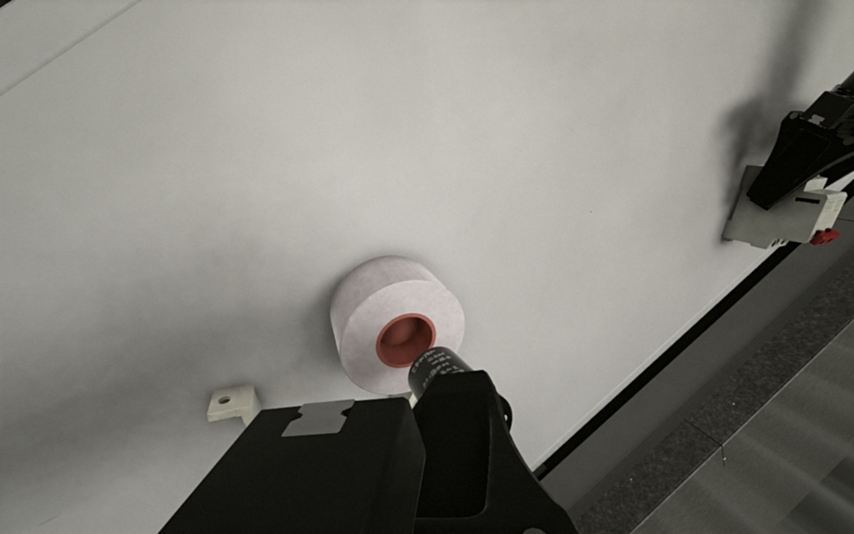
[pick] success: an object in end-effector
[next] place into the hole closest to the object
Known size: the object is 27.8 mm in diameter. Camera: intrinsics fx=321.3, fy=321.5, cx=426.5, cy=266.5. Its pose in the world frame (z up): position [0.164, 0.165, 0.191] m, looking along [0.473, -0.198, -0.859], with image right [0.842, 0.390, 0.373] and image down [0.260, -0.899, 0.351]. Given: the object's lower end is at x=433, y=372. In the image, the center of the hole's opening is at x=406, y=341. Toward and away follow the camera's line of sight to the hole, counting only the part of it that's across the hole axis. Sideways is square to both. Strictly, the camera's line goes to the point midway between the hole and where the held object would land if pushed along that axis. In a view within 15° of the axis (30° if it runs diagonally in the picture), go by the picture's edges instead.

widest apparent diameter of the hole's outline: 56 px
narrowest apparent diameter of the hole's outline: 43 px
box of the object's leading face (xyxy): [406, 345, 458, 398]
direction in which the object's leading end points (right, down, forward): [-0.40, -0.19, 0.90]
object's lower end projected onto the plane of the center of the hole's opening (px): x=412, y=337
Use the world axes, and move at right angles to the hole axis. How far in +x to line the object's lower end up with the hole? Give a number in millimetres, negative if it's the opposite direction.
-2
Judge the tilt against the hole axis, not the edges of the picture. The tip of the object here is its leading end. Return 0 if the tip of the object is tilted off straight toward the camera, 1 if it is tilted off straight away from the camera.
1
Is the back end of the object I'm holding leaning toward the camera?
Yes.
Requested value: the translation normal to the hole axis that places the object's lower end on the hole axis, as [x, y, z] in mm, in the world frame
[-1.9, -3.2, 0.0]
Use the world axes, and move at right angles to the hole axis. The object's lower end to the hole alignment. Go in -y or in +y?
-y
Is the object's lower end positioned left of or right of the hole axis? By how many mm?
right, 4 mm
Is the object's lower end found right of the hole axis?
yes
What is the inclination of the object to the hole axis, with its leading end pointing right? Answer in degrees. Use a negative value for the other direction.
-5
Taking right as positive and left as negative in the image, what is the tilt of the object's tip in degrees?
-5°
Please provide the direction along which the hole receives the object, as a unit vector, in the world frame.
[0.00, 0.00, -1.00]
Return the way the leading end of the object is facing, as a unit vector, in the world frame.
[0.04, -0.16, -0.99]
